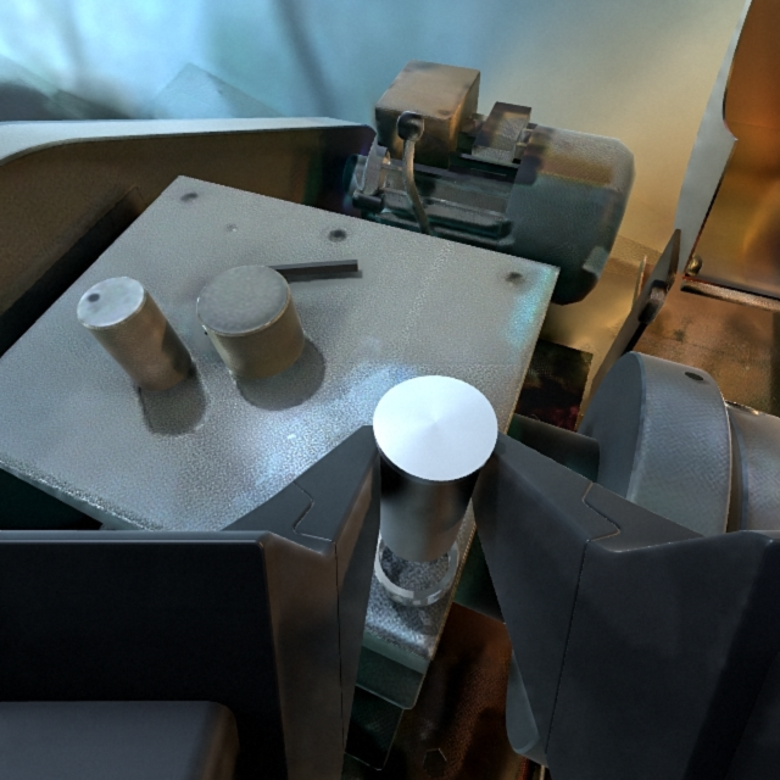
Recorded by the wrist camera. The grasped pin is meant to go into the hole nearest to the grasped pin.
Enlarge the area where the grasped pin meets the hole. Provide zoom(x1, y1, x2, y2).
zoom(290, 370, 590, 670)
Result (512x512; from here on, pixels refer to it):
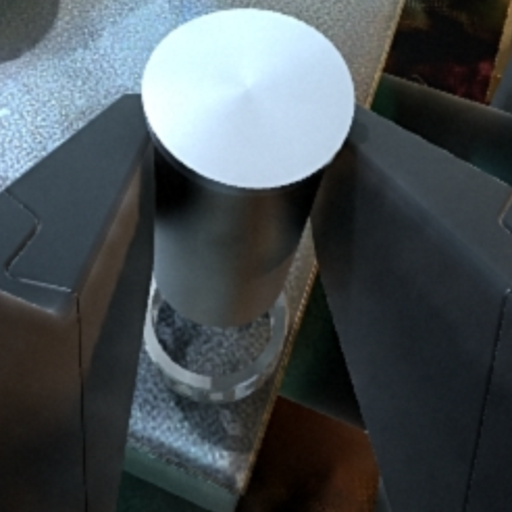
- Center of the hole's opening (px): [212, 310]
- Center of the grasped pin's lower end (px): [219, 260]
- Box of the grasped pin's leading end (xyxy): [151, 197, 287, 328]
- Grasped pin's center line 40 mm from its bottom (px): [243, 118]
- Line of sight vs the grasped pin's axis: 22°
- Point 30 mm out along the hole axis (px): [210, 256]
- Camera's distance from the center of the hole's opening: 14.7 cm
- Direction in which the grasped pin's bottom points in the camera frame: [-0.02, 0.60, 0.80]
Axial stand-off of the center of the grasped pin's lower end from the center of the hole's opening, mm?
Unclear when looking along the axis: about 18 to 33 mm. A side view would settle it.
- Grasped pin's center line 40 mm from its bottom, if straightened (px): [218, 147]
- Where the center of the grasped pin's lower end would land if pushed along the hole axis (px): [219, 296]
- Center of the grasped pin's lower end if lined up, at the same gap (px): [211, 276]
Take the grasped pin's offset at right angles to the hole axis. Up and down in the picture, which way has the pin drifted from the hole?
Up
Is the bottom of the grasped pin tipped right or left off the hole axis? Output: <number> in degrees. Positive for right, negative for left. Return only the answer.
-4
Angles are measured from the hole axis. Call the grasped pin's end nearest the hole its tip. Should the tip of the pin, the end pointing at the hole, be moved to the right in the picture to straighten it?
Yes
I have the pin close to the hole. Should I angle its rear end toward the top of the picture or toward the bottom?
Bottom
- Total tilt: 6°
